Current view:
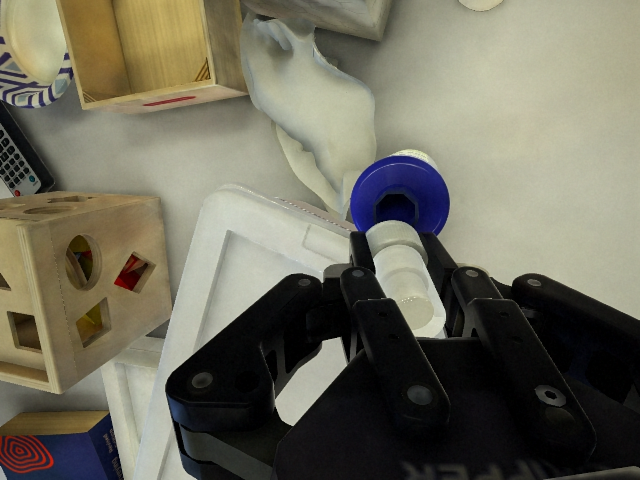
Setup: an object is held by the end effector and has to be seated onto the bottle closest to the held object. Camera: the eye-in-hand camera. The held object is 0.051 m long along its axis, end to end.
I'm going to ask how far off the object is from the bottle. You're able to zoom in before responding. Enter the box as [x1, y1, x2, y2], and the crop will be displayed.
[260, 180, 490, 410]
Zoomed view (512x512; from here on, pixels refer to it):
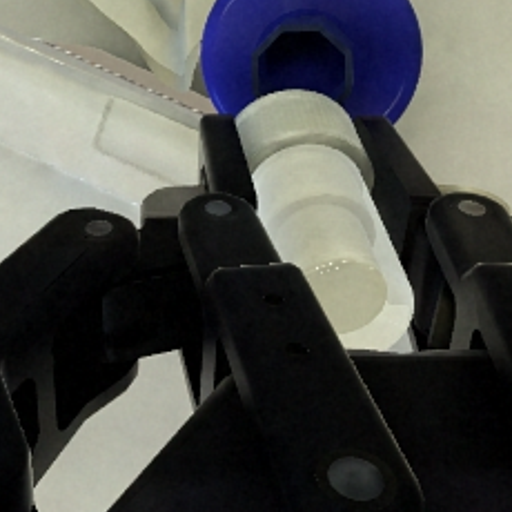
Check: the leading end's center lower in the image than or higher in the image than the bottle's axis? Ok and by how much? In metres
lower, 0.0150 m
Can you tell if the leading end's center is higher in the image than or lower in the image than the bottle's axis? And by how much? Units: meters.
lower, 0.0150 m
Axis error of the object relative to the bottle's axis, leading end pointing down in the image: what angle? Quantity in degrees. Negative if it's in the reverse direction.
-14
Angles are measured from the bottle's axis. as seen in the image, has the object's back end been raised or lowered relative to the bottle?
it's been lowered.
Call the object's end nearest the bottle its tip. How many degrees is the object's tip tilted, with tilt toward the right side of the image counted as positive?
-15°
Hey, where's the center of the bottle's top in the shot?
(301, 73)
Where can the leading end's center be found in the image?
(289, 149)
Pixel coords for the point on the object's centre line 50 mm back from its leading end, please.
(342, 312)
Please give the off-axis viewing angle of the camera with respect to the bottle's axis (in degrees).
11°
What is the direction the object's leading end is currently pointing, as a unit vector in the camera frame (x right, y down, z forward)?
[0.00, -0.49, 0.87]
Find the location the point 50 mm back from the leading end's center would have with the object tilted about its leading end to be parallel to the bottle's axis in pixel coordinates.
(261, 239)
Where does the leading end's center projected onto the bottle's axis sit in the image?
(299, 78)
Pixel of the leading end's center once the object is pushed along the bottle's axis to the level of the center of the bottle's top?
(291, 142)
